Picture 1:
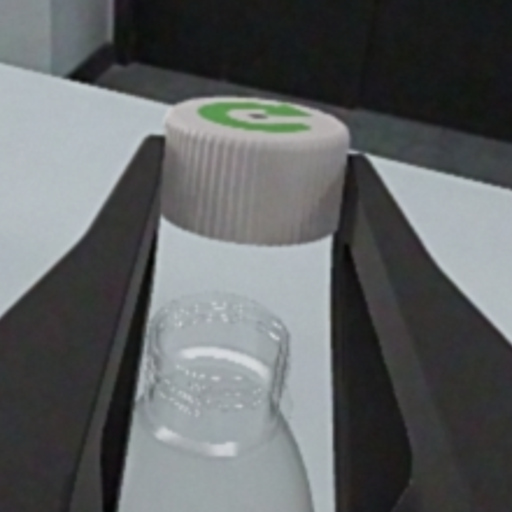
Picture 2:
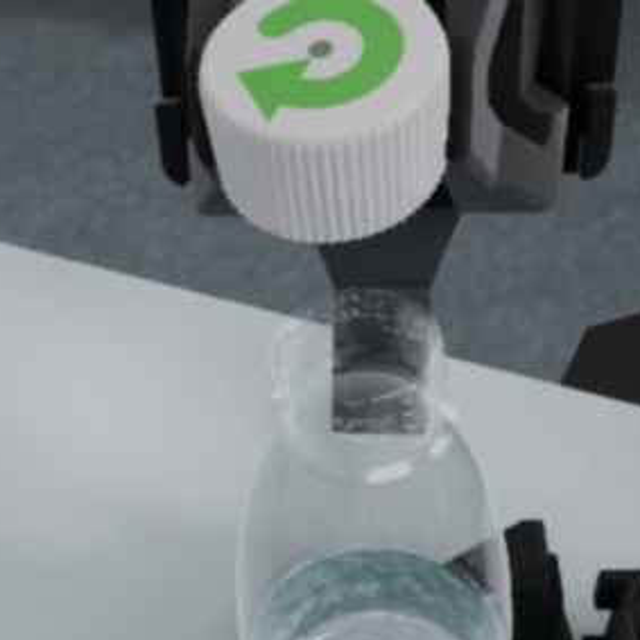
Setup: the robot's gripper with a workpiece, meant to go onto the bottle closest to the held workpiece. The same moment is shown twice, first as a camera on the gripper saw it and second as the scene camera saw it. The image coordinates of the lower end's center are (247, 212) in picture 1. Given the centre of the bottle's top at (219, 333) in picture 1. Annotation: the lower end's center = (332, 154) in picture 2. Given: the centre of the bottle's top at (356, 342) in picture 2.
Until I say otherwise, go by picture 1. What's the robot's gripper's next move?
Swing the workpiece's rear end 12° nearer to the camera, pivoting on its lower end. Move the workpiece 2 mm to the left and 4 mm further from the camera. Then guide it straight on.
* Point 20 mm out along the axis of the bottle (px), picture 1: (229, 248)
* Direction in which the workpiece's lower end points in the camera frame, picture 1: [-0.09, 0.95, 0.31]
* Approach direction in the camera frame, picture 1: [-0.09, 0.86, 0.51]
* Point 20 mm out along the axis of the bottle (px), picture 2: (349, 239)
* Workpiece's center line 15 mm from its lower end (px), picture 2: (321, 63)
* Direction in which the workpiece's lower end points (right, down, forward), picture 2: [0.13, 0.46, 0.88]
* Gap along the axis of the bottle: 31 mm
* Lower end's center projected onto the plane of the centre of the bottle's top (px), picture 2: (344, 322)
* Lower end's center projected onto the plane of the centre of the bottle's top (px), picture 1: (230, 349)
